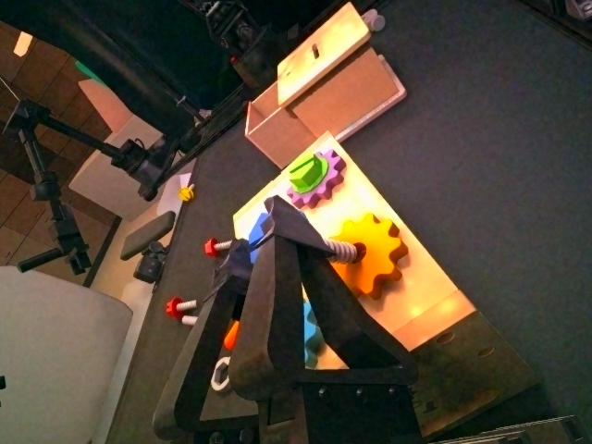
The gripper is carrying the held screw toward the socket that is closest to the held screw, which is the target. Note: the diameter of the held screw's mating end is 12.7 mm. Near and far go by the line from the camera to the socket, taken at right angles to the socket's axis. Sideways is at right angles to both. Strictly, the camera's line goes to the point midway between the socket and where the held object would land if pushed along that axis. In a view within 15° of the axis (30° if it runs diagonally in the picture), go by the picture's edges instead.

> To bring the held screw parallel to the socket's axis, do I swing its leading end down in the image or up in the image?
down

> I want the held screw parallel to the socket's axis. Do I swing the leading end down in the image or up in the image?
down

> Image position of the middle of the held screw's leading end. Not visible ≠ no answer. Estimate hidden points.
(349, 253)

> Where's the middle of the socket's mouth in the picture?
(355, 252)

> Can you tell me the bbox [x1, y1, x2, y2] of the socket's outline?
[345, 242, 366, 263]

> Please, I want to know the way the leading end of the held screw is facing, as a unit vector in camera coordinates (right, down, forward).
[0.75, 0.17, 0.64]

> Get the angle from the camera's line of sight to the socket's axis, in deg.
44 deg

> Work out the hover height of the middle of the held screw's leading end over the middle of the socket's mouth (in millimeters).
3.9 mm

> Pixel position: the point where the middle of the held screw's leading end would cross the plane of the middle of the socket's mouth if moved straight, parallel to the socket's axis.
(353, 256)

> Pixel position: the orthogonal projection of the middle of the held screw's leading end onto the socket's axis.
(352, 249)
